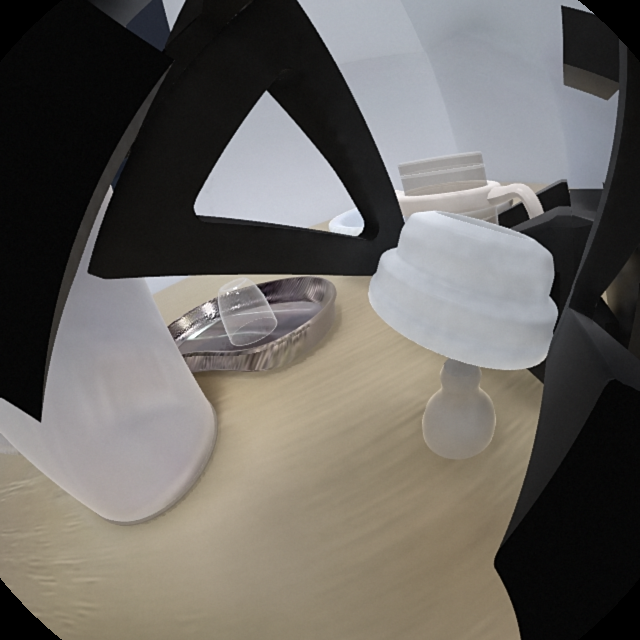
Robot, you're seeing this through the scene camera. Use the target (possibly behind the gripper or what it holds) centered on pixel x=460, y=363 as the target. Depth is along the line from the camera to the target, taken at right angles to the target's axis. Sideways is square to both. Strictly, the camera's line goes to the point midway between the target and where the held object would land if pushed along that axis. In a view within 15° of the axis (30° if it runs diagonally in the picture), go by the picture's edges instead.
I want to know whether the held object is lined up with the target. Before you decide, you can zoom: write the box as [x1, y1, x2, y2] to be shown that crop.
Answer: [280, 100, 610, 430]
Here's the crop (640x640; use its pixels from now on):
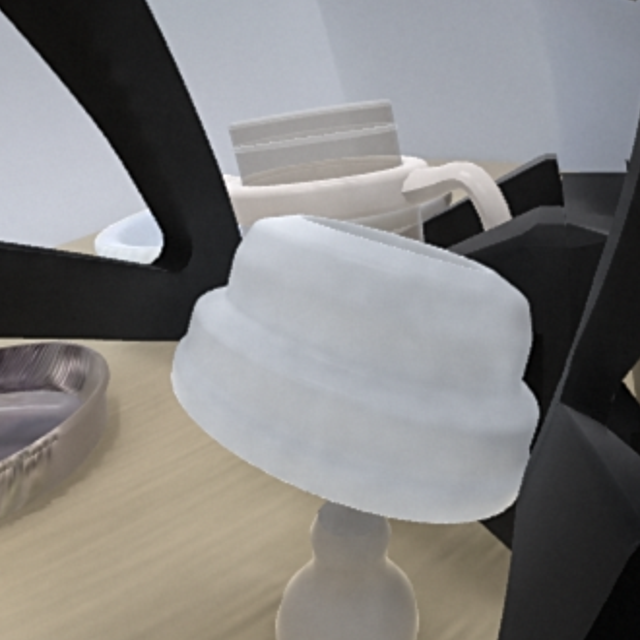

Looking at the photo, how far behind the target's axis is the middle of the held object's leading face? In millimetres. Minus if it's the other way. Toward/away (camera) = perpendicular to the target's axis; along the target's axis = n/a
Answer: 6

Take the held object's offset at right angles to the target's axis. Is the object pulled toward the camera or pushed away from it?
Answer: pushed

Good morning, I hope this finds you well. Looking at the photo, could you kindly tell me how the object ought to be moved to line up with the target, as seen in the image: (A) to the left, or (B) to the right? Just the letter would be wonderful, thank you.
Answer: A

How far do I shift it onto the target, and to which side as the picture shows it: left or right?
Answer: 1 mm to the left

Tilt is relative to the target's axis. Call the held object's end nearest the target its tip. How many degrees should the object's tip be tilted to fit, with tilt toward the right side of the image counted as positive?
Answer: 20°

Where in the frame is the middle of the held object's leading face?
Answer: (352, 410)

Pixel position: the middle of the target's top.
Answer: (350, 510)

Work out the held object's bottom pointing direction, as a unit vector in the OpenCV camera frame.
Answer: [-0.08, 0.87, 0.48]

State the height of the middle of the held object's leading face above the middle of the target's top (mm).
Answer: 13 mm

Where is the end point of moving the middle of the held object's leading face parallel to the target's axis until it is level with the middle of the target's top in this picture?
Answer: (355, 484)
